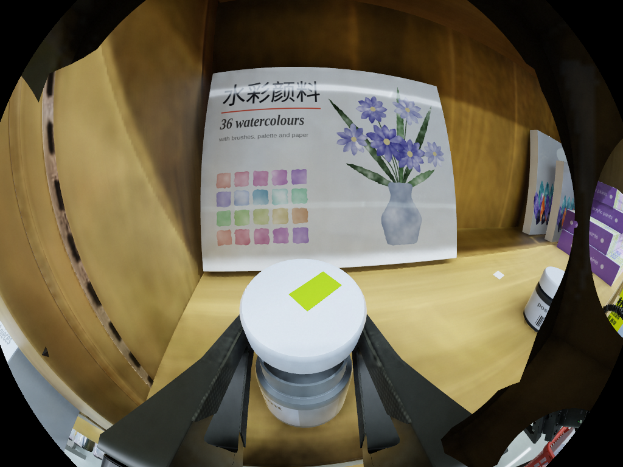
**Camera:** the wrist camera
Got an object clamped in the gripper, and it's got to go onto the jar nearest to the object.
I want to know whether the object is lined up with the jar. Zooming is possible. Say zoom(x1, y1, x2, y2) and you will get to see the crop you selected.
zoom(220, 270, 400, 450)
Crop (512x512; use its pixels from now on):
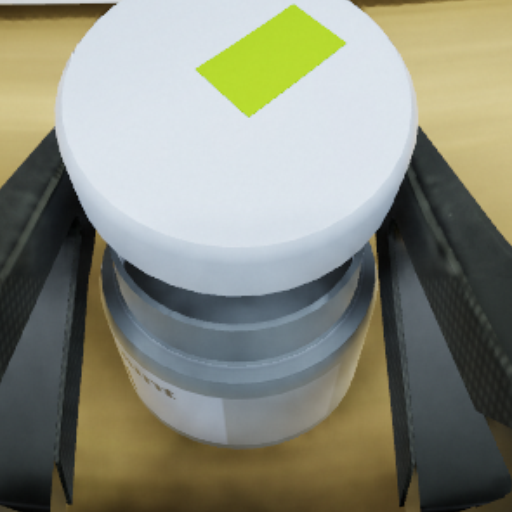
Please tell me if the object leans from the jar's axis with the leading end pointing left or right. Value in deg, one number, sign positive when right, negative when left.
-1
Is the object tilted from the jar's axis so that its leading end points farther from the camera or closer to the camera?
Farther
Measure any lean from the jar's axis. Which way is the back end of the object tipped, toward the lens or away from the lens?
Toward the lens
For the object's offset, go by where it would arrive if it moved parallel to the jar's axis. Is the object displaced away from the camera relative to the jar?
Yes
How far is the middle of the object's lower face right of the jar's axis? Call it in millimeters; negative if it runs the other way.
0.2
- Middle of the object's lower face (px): (236, 144)
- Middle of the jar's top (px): (236, 219)
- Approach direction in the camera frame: [-0.01, 0.91, 0.40]
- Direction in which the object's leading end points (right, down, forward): [-0.03, 0.81, 0.59]
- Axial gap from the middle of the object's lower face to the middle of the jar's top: 17.0 mm
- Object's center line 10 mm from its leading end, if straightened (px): (234, 92)
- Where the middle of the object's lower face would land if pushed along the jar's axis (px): (238, 216)
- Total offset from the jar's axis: 0.8 mm
